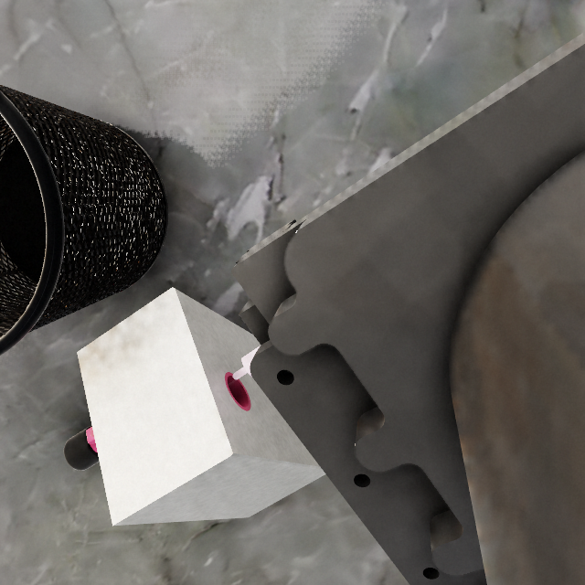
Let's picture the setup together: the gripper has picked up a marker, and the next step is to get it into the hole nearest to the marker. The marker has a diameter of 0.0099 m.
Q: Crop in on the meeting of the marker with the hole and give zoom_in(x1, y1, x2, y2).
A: zoom_in(180, 320, 280, 420)
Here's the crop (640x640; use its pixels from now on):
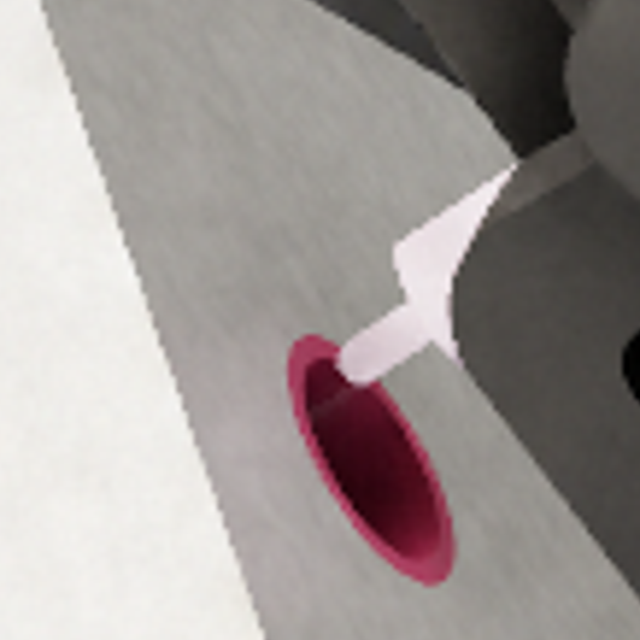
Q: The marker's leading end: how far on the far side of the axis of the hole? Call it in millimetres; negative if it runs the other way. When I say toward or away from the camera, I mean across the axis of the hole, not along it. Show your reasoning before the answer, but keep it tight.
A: Leading end at (342, 372), hole at (372, 458)
Gap along the axis ≈ 1.2 mm
Pushed straight in, it lands at (323, 384)
Its miss has a component of 4.4 px towards the camera
Scale that way ≈ 7.3 px/mm
Offset = 4.4 / 7.3 = 0.6 mm
So: -0.6
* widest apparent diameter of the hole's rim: 231 px
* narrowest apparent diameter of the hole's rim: 85 px
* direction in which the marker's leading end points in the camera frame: [-0.82, 0.55, 0.13]
